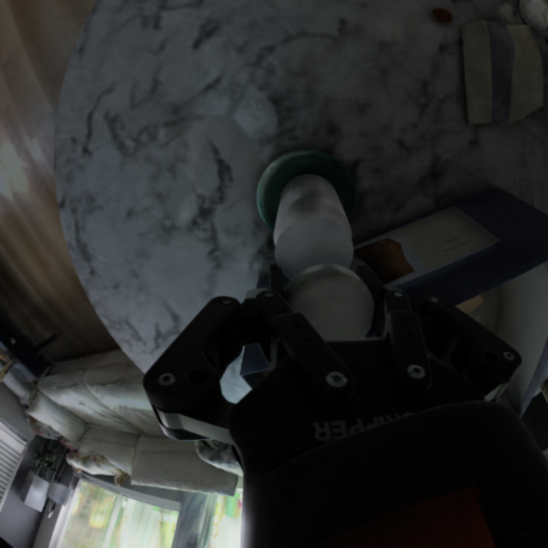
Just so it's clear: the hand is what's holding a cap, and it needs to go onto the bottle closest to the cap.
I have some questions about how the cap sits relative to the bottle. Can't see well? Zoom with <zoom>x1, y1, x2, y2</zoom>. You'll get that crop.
<zoom>210, 150, 440, 380</zoom>
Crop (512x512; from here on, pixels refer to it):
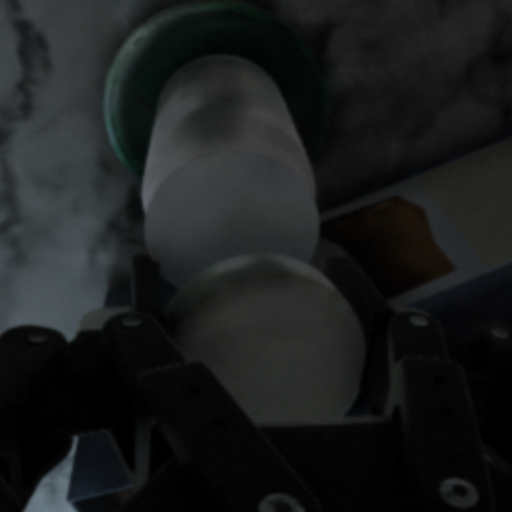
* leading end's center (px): (254, 348)
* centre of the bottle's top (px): (232, 233)
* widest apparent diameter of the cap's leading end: 200 px
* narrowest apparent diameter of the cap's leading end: 173 px
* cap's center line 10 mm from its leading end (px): (262, 368)
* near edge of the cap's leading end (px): (243, 254)
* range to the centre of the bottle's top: 15.1 cm
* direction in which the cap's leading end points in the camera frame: [-0.03, -0.35, 0.93]
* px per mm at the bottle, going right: 4.1
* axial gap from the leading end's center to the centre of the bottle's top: 16 mm
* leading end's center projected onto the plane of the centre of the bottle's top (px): (250, 309)
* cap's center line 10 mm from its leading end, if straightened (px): (257, 376)
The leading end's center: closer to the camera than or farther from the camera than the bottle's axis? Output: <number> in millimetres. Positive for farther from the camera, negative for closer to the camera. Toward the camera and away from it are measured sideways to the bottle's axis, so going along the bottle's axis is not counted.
24
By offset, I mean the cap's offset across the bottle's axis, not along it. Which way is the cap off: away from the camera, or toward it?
away
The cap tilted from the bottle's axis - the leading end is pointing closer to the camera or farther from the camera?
farther
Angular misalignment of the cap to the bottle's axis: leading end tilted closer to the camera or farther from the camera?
farther
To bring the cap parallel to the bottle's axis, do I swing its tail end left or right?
left
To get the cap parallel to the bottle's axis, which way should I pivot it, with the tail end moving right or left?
left
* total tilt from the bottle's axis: 15°
